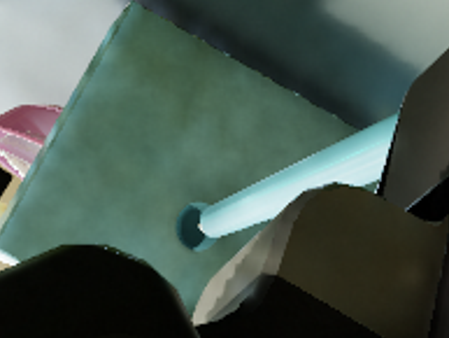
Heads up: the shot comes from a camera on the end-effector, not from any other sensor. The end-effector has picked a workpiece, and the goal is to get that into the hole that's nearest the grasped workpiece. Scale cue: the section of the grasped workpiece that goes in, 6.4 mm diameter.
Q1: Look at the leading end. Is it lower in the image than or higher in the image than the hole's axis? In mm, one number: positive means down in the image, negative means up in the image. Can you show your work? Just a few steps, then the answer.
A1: Leading end at (201, 227), hole at (198, 226)
Gap along the axis ≈ 1.1 mm
Pushed straight in, it lands at (200, 227)
Its miss has a component of 1.0 px down in the image
Scale that way ≈ 4.41 px/mm
Offset = 1.0 / 4.41 = 0.2 mm
=> 0.2
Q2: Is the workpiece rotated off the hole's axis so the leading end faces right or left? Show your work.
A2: Leading end at (201, 227)
50 mm back along its center line: (256, 203)
If it were straight, that would be at (267, 218)
The difference has a component of 11.0 px left
At about 4.96 px/mm, that's 11.0 / 4.96 = 2.2 mm
Its tail end leans asin(2.2 / 50) = 3° that way, so its leading end points right
=> right
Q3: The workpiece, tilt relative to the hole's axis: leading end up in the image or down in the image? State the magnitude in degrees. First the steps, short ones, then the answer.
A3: Leading end at (201, 227)
50 mm back along its center line: (256, 203)
If it were straight, that would be at (267, 218)
The difference has a component of 15.3 px up in the image
At about 5.44 px/mm, that's 15.3 / 5.44 = 2.8 mm
Its tail end leans asin(2.8 / 50) = 3° that way, so its leading end points down in the image
=> down, 3°
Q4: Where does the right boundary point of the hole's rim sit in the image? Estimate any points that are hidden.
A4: (220, 226)
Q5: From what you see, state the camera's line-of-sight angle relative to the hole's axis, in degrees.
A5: 15°
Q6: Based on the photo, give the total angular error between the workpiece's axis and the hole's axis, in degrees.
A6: 4°
